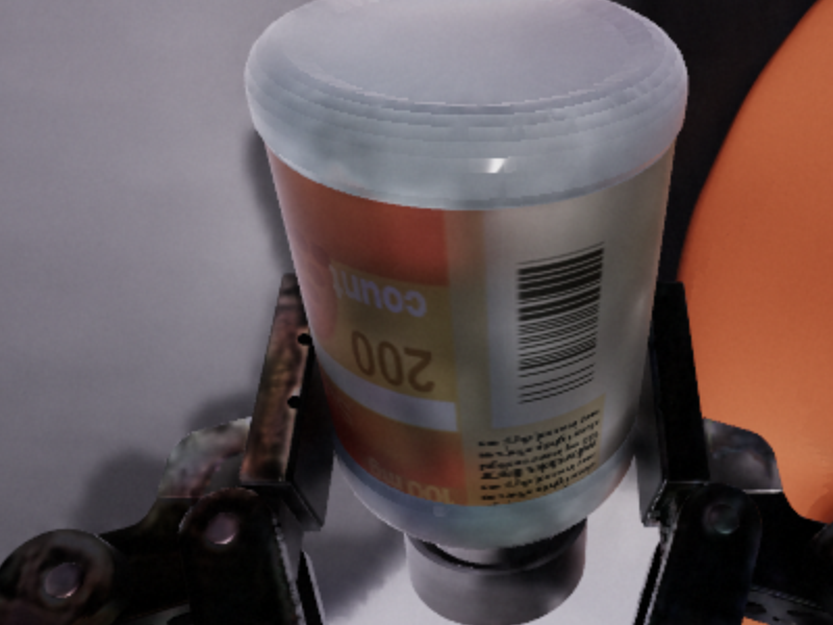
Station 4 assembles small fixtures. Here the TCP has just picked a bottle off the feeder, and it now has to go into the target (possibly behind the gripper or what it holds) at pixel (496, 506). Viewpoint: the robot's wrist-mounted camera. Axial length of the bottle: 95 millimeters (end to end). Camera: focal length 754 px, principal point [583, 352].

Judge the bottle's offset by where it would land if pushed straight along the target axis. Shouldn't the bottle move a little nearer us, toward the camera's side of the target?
No
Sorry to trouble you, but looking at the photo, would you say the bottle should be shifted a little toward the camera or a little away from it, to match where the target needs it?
away
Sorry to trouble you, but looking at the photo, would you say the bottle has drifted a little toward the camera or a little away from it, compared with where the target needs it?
toward
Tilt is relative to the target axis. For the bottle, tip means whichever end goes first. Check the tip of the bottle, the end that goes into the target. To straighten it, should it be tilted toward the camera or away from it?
Toward the camera
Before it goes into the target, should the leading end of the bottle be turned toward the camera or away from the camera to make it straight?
toward
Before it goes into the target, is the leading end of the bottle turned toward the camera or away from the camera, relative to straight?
away
